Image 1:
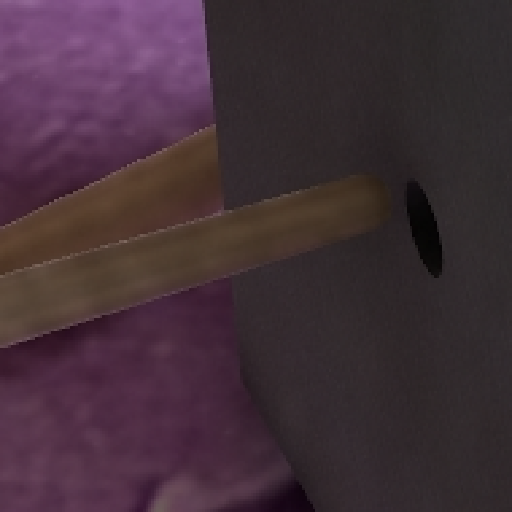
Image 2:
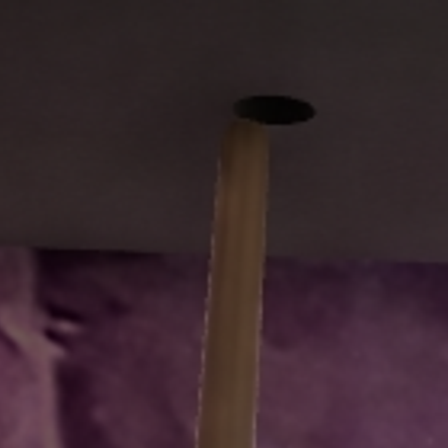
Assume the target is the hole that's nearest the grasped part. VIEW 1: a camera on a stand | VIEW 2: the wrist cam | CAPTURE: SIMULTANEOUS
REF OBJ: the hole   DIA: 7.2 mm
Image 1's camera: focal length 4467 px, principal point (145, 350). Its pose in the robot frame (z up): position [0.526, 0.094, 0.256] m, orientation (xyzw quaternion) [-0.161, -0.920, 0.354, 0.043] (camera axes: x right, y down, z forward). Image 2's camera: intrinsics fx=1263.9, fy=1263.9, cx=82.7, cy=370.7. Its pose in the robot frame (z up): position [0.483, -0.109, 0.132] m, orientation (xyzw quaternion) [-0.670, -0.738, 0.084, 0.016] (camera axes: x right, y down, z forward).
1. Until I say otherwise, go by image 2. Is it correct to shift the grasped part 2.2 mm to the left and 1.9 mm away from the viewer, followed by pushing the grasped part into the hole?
No. That move goes the wrong way. Shift the grasped part 2.2 mm to the right and 1.9 mm away from the viewer. Then guide it straight in.
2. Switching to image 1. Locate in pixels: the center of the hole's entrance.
(424, 228)
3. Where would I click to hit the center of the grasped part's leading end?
(387, 195)
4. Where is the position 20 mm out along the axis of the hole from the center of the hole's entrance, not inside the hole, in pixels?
(156, 303)
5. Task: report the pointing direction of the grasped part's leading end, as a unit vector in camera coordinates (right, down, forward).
[0.94, -0.28, 0.20]
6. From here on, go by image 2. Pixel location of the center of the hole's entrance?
(273, 110)
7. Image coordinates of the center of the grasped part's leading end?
(246, 122)
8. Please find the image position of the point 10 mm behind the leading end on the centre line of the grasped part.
(238, 237)
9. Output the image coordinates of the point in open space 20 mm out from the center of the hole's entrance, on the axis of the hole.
(253, 338)
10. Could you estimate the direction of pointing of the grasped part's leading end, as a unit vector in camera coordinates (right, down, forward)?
[0.08, -0.99, 0.13]
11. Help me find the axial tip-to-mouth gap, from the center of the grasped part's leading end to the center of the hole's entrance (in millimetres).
1.9
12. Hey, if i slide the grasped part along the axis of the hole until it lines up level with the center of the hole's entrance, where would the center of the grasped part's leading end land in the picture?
(248, 101)
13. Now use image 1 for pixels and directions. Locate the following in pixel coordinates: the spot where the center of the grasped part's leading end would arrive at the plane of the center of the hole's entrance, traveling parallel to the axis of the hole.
(412, 188)
